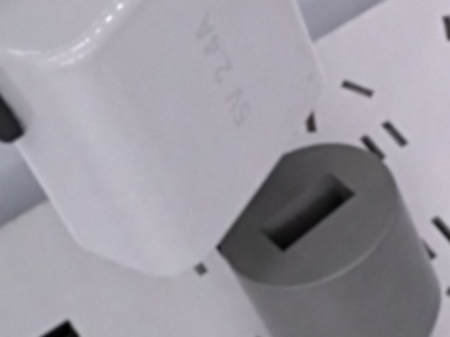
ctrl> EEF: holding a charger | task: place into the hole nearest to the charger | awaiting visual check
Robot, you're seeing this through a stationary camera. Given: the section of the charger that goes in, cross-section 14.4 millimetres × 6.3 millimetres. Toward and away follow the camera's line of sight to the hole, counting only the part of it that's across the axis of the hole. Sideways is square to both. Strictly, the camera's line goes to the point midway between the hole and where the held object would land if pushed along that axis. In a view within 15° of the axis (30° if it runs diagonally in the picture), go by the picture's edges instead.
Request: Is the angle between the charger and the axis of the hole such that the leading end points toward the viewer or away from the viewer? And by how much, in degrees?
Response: away, 4.3°
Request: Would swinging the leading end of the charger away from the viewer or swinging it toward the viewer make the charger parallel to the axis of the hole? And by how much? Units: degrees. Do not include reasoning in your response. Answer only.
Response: toward, 4.3°
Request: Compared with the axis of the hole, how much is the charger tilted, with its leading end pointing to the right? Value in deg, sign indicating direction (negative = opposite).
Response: -2.1
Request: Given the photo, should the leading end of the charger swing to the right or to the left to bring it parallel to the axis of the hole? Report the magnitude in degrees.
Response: right, 2.1°
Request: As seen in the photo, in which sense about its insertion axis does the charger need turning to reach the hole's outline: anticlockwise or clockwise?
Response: clockwise
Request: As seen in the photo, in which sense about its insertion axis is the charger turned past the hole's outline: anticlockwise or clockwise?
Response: anticlockwise
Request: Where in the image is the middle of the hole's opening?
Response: [306, 211]
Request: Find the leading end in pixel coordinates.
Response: [230, 213]
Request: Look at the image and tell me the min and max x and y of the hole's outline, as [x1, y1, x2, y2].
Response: [257, 171, 356, 253]
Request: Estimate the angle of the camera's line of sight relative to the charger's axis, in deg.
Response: 42.4°
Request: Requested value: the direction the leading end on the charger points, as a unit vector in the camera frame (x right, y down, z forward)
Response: [0.25, 0.69, 0.68]
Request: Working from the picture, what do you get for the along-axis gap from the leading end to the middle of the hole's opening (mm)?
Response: 5 mm
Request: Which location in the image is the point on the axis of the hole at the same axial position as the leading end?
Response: [298, 194]
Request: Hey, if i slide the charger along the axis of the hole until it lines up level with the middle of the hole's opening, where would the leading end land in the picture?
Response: [240, 230]
